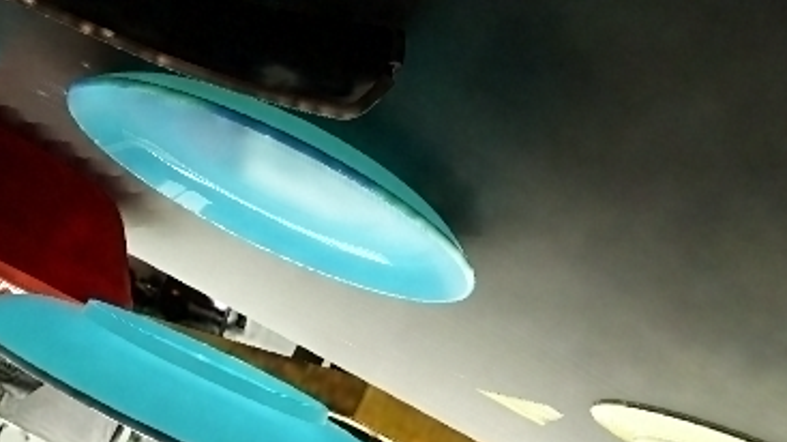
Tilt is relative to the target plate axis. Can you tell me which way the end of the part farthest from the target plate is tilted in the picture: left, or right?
Right
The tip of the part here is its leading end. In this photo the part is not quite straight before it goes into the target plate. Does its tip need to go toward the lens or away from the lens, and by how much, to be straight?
Away from the lens, 6°
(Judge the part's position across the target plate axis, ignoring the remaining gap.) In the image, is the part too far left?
No
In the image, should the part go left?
Yes
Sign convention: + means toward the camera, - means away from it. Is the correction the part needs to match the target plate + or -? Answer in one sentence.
The correction is -.
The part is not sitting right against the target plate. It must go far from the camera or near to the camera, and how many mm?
Far from the camera, by 11.9 mm.
